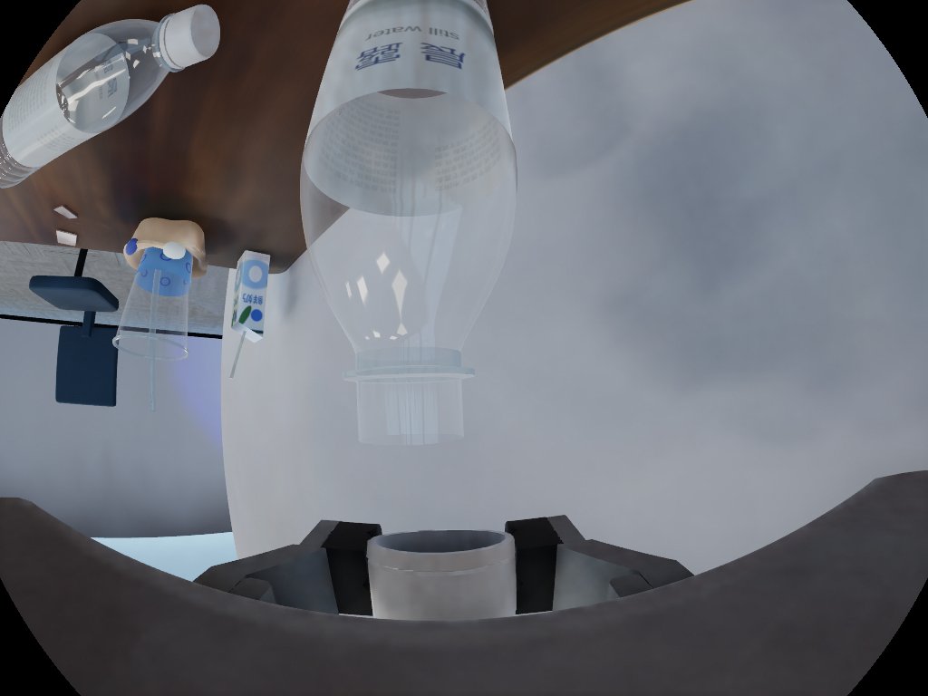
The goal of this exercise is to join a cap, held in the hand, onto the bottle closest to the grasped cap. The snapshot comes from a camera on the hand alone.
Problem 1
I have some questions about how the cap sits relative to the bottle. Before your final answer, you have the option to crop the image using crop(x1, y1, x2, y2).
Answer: crop(270, 190, 740, 660)
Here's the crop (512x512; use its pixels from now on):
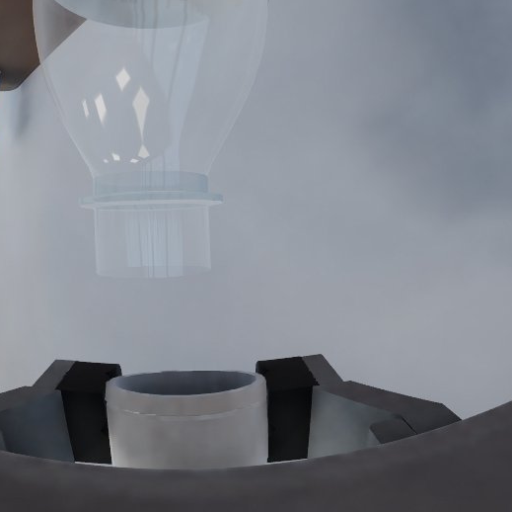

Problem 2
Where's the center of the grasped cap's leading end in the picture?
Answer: (185, 380)

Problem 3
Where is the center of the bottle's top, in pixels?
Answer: (151, 207)

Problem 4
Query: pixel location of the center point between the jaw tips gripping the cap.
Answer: (189, 388)

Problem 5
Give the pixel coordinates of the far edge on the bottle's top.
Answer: (153, 211)

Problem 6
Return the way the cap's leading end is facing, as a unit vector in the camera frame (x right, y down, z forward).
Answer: [-0.05, -0.94, 0.35]

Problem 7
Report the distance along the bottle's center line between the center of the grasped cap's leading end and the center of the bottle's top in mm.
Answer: 35.2 mm

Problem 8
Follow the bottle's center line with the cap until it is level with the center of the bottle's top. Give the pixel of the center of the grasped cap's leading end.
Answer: (176, 201)

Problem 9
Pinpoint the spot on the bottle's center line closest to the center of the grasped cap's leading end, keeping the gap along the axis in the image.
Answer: (159, 356)

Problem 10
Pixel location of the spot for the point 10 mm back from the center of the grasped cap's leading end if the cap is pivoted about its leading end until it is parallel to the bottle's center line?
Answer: (188, 424)

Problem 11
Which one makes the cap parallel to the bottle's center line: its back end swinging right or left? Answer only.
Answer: right

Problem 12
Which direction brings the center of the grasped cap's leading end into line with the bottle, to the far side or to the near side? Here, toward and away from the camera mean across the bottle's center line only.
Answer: far side

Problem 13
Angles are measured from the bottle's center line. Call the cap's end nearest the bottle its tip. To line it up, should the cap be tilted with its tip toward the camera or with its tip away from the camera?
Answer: Tilt it 12° with its tip toward the camera.

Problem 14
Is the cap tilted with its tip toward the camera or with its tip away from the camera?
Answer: It's tilted 12° with its tip away from the camera.

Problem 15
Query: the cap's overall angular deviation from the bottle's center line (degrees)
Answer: 12
